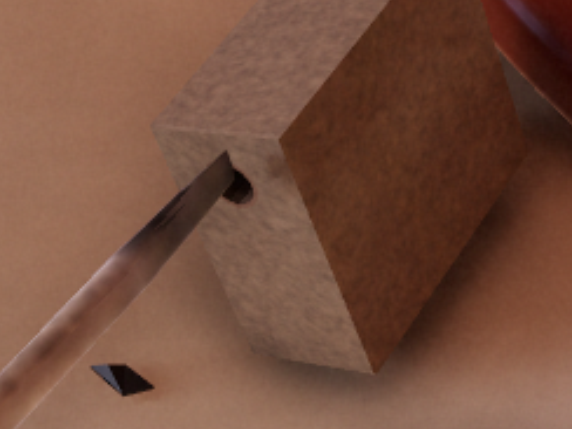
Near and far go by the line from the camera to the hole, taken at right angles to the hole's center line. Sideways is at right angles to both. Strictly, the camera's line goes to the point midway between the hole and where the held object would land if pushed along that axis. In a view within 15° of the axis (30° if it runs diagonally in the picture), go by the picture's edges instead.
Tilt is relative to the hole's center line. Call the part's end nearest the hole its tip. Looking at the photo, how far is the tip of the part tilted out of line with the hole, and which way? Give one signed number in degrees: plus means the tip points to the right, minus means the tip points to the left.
3.2°
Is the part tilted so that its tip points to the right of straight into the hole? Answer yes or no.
yes
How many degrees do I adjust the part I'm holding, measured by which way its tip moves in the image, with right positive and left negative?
-3.2°
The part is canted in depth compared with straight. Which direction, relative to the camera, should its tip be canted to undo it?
Toward the camera
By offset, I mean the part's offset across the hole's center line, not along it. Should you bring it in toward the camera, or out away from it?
Out away from it
